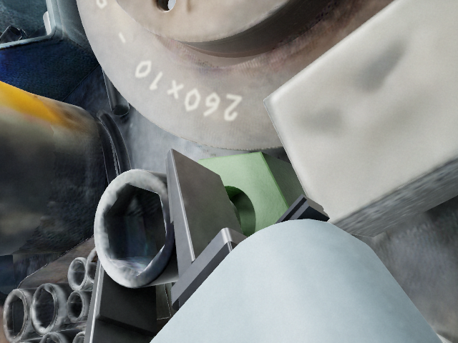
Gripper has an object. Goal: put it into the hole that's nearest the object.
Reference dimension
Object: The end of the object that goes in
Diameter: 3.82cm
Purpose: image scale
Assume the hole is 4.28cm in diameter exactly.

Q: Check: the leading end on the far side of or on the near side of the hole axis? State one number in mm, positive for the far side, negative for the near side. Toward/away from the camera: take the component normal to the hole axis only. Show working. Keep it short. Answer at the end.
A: Leading end at [213, 227], hole at [224, 222]
Gap along the axis ≈ 2.3 mm
Pushed straight in, it lands at [216, 227]
Its miss has a component of 7.5 px to the far side
Scale that way ≈ 1.36 px/mm
Offset = 7.5 / 1.36 = 5.5 mm
=> 5.5
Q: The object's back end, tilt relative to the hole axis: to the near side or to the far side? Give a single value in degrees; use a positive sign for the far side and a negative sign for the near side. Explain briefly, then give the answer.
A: If it were straight, the object would be seen about 38° from end-on
It's seen about 35° from end-on
Its back end leans 38 - 35 = 3° to the near side, so its leading end points to the far side
=> -3
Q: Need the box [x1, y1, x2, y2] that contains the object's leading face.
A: [188, 194, 242, 260]
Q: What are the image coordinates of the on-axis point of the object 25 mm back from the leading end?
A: [186, 227]
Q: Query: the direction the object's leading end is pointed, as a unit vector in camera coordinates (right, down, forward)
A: [0.55, 0.11, 0.83]
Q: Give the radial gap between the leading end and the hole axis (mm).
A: 6.4
